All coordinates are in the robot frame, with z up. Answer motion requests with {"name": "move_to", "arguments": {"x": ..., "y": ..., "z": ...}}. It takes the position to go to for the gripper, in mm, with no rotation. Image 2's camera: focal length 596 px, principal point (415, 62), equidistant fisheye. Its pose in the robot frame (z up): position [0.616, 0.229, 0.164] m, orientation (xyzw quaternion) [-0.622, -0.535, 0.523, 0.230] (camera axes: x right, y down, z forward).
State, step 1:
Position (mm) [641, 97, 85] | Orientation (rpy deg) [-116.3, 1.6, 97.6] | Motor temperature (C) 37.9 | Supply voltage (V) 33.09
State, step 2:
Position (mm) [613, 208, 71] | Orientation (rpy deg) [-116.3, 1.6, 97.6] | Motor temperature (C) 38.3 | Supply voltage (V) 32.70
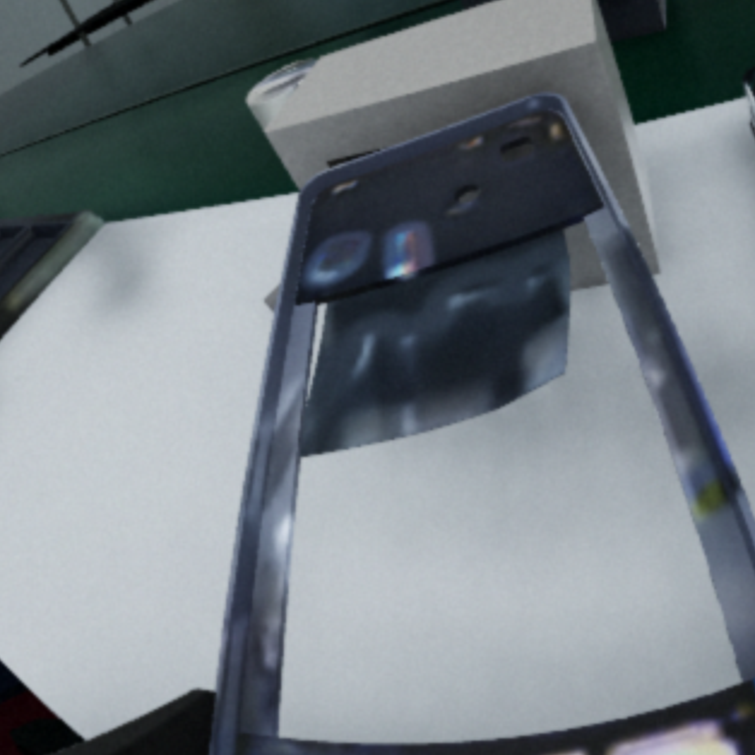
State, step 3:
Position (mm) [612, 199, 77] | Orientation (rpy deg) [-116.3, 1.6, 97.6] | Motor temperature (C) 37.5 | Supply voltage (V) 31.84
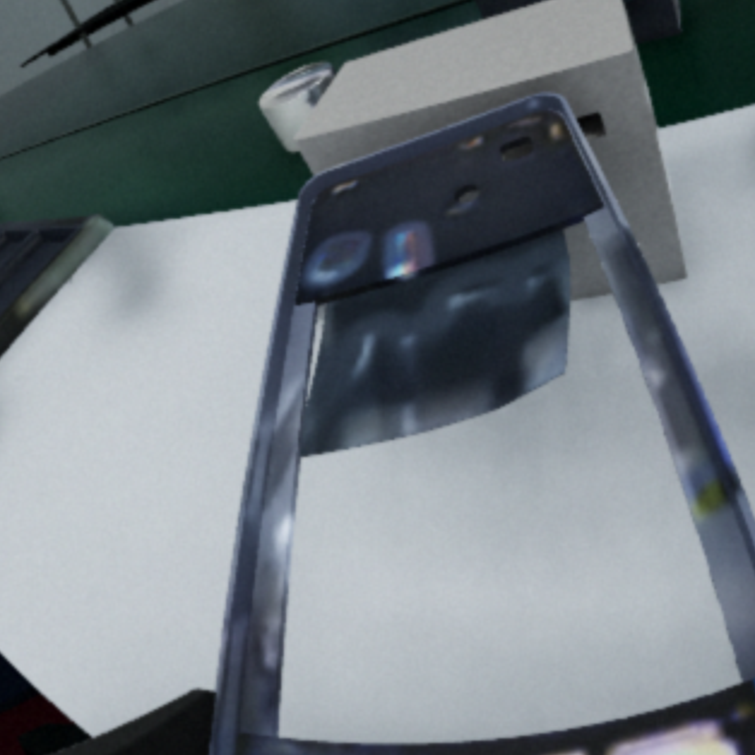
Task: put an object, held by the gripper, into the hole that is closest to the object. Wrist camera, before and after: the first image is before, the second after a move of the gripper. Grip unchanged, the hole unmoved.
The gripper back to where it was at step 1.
{"name": "move_to", "arguments": {"x": 641, "y": 97, "z": 85}}
